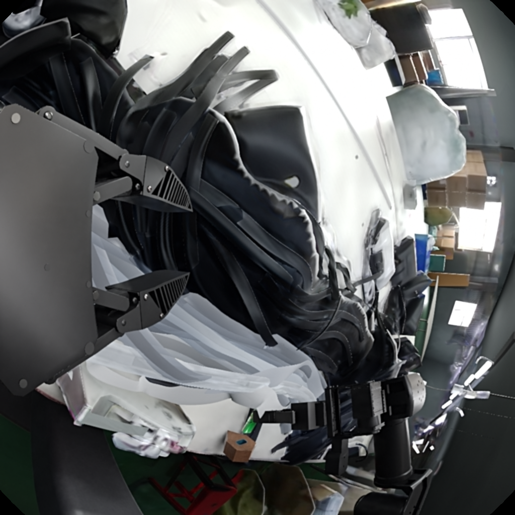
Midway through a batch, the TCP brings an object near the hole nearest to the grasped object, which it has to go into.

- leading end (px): [245, 432]
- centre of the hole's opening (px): [241, 442]
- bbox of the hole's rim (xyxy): [235, 439, 247, 445]
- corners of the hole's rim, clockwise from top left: [235, 441], [243, 439], [247, 442], [239, 445]
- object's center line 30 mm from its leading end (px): [251, 422]
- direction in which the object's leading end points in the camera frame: [-0.44, 0.88, -0.17]

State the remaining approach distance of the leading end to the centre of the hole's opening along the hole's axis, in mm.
Can't tell exactly from this far: roughly 20 to 82 mm. A closer look would settle it.
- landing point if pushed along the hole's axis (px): [242, 441]
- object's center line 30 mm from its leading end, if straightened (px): [249, 422]

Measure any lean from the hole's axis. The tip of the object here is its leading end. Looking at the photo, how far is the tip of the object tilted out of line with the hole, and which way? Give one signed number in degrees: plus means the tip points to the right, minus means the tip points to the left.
-11°

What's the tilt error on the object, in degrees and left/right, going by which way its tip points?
11° left

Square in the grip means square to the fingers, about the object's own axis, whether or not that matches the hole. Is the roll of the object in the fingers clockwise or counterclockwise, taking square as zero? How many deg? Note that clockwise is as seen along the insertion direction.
Hard to tell from this view: somewhere between 13° clockwise and 29° counterclockwise. A closer look or another angle would help.

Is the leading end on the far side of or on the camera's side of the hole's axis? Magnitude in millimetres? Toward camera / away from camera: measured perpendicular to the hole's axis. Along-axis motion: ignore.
Unclear from this view: probably between 10.0 mm to the camera's side and 8.0 mm to the far side. I'd look again from closer, or from another side.

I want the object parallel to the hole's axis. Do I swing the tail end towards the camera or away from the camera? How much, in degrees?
Hard to tell from this view: somewhere between 22° towards and 7° away. A closer look or another angle would help.

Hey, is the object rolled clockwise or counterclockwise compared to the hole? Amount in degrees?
Hard to tell from this view: probably between 17° clockwise and 25° counterclockwise. A closer look or another angle would help.
